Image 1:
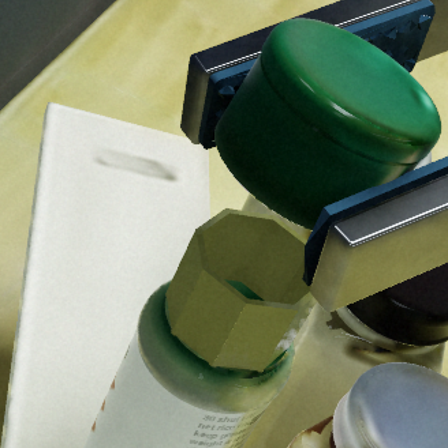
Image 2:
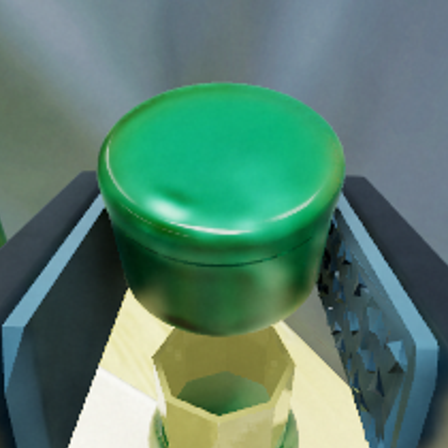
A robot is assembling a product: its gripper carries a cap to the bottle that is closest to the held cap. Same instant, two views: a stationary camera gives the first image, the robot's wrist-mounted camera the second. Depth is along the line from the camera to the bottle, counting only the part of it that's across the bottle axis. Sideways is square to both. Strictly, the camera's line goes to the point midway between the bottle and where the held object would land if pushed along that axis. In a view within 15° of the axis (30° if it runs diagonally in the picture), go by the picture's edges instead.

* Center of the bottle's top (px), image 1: (261, 257)
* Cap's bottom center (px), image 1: (294, 174)
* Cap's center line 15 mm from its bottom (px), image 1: (337, 111)
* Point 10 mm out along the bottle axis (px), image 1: (279, 223)
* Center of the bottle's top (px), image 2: (222, 360)
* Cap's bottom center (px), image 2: (221, 254)
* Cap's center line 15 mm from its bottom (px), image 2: (220, 189)
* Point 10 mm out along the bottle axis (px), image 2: (222, 326)
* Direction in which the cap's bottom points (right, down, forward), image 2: [0.02, 0.62, 0.79]
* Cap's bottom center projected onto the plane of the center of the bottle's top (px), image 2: (221, 346)
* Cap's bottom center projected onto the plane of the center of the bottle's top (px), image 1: (247, 262)

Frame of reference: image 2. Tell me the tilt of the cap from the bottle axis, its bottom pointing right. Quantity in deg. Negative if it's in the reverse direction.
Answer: 0

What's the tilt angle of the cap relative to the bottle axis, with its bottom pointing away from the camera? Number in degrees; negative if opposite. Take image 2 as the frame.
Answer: 11

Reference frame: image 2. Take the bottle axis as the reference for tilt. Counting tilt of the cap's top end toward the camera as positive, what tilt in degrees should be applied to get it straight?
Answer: -11°

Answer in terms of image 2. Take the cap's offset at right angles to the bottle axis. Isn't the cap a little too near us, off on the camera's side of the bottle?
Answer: No

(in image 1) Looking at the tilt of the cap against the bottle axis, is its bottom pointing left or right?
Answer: Left

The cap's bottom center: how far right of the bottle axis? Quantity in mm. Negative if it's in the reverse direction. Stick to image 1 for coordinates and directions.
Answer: -2.0

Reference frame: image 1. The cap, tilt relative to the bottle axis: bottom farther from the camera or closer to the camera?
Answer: Closer
